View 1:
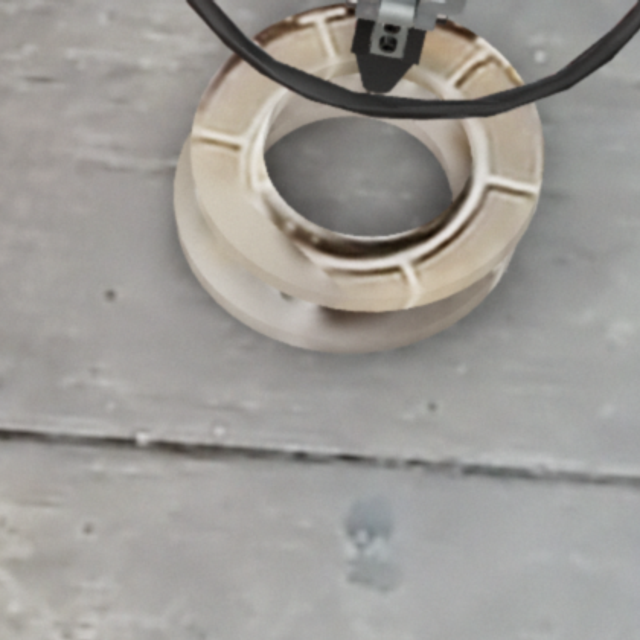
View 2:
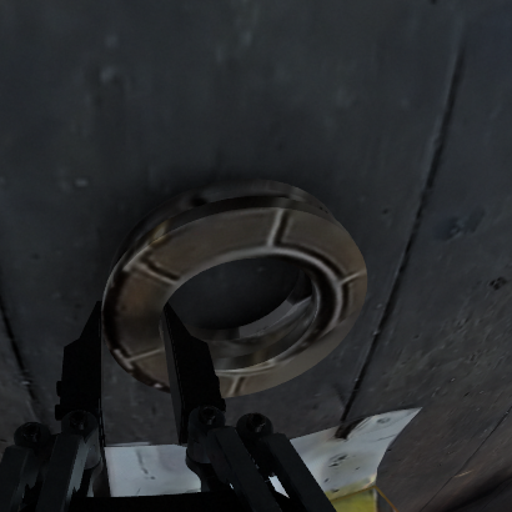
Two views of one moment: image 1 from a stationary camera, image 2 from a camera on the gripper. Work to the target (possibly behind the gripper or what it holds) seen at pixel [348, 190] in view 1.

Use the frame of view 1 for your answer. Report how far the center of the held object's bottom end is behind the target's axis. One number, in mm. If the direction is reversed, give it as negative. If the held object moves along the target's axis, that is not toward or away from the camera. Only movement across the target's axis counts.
2
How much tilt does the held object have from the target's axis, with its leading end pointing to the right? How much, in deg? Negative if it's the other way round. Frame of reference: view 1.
-1
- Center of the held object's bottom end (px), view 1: (367, 160)
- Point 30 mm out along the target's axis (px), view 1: (348, 135)
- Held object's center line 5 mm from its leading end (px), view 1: (368, 151)
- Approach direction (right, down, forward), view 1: [-0.02, 0.51, 0.86]
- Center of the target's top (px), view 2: (234, 292)
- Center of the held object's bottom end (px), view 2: (236, 307)
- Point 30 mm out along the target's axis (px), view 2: (250, 347)
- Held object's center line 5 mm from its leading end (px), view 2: (239, 316)
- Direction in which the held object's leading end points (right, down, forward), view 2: [-0.16, -0.46, 0.88]
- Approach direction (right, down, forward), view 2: [-0.16, -0.47, 0.87]
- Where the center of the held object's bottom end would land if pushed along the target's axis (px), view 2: (229, 283)
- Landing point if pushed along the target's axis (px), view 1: (367, 185)
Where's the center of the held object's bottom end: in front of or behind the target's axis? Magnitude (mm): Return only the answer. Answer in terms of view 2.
In front, 6 mm
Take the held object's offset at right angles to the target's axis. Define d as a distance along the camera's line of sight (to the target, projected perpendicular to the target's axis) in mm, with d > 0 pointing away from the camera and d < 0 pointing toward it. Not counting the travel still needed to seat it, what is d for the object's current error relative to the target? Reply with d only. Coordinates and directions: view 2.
-6
